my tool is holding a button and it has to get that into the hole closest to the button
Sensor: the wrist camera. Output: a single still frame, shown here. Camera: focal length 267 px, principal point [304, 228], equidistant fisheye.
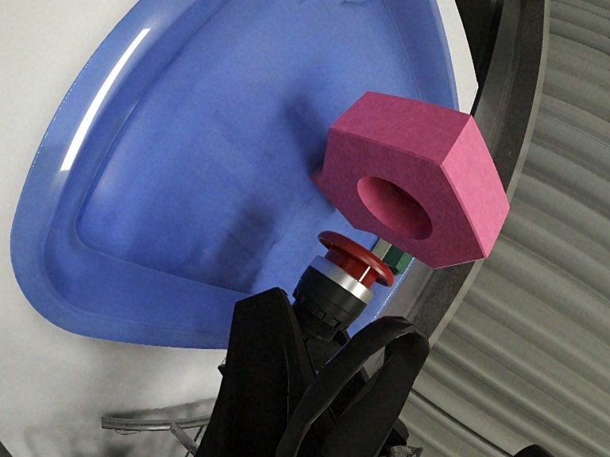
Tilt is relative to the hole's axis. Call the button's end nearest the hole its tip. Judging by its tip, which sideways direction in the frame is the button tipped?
Left

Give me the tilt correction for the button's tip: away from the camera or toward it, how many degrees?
Away from the camera, 4°
